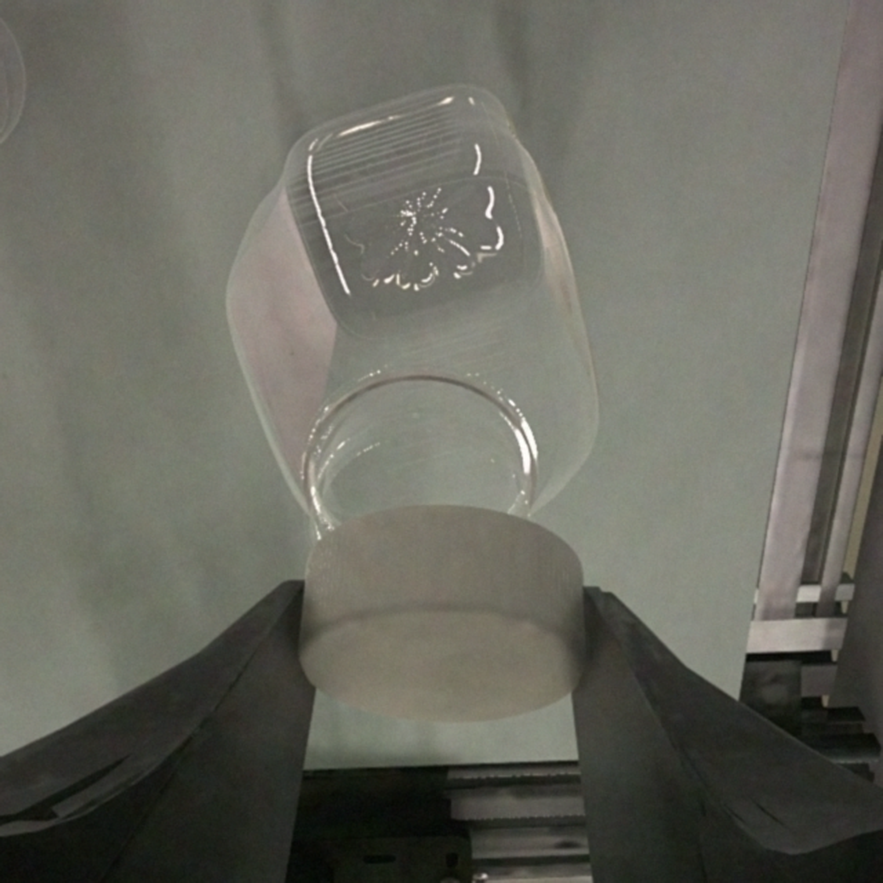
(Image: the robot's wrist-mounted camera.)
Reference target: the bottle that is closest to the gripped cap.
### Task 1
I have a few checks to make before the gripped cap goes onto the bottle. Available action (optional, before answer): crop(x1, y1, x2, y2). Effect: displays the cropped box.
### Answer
crop(200, 300, 630, 730)
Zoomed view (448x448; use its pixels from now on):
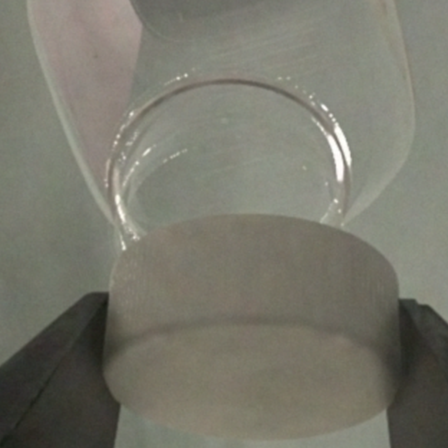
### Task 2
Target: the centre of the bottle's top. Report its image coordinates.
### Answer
(229, 238)
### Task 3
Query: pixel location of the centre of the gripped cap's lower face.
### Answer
(254, 289)
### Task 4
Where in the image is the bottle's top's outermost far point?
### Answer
(232, 331)
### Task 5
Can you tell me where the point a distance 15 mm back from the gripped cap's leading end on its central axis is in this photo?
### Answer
(251, 384)
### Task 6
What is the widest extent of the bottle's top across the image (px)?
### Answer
231 px
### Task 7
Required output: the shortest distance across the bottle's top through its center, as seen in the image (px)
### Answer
192 px
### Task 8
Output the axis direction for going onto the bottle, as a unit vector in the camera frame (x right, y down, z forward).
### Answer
[-0.02, -0.46, 0.89]
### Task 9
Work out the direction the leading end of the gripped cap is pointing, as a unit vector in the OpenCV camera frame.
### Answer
[0.03, -0.81, 0.59]
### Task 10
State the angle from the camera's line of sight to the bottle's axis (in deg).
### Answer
33°
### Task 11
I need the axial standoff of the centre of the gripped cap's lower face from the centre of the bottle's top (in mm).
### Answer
14 mm
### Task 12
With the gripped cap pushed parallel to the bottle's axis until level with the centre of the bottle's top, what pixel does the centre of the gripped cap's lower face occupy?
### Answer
(252, 239)
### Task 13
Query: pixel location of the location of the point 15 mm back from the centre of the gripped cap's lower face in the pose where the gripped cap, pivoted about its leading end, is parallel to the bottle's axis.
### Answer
(257, 354)
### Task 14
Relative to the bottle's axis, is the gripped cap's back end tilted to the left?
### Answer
Yes
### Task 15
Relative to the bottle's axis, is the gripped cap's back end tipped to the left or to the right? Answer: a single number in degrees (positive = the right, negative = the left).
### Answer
-4
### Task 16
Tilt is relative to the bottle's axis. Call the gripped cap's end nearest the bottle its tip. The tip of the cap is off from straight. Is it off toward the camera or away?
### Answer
toward
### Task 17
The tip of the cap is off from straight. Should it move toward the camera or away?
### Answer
away
